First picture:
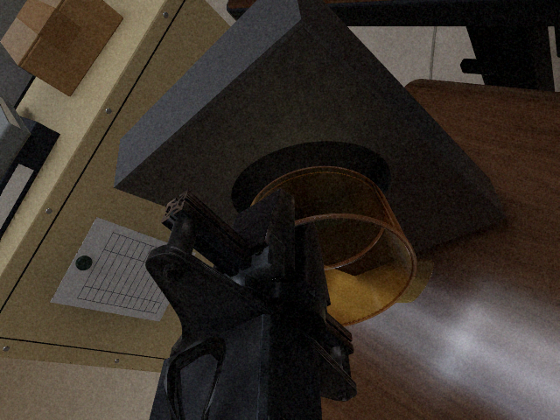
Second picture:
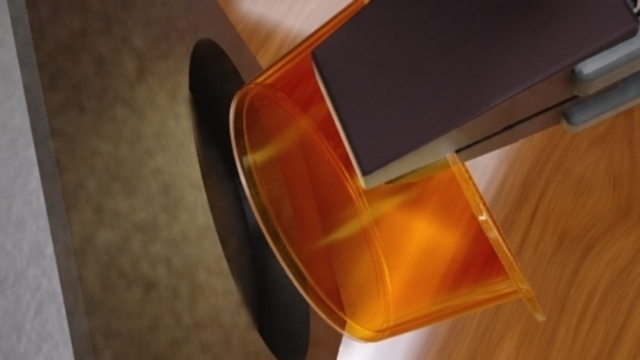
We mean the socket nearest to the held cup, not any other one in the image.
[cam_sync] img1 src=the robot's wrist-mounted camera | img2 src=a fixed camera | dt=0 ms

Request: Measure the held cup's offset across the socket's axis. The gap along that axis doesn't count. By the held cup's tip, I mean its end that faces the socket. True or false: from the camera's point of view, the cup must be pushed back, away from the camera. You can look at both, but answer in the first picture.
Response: False

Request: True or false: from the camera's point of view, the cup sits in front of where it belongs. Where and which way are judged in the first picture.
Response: False

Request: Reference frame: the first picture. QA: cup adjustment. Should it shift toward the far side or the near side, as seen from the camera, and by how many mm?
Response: Near side, 10.4 mm

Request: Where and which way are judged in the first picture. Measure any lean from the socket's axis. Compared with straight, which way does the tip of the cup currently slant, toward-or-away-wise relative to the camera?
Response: Away from the camera

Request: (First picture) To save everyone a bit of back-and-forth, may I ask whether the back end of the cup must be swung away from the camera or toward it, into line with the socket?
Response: Away
